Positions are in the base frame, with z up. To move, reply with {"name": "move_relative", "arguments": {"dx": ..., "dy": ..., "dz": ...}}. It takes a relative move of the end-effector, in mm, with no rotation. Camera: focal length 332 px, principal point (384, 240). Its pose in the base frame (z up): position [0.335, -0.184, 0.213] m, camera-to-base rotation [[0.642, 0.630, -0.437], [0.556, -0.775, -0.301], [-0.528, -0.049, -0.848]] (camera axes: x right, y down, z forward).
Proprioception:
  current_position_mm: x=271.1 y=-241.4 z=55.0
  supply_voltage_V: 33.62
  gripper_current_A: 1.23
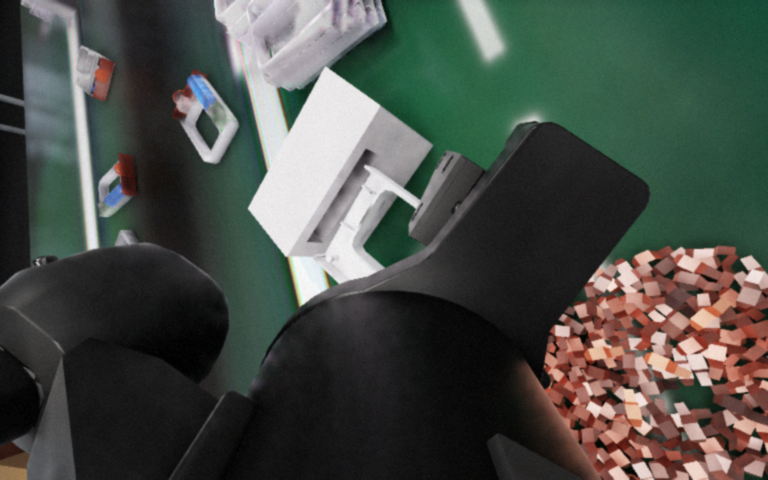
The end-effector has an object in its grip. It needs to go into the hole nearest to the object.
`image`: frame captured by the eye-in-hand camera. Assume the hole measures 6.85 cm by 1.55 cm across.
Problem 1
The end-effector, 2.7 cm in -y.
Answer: {"name": "move_relative", "arguments": {"dx": 0.0, "dy": -27.0, "dz": 0.0}}
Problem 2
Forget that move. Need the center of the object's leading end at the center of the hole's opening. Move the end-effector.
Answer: {"name": "move_relative", "arguments": {"dx": -12.4, "dy": 3.4, "dz": -8.4}}
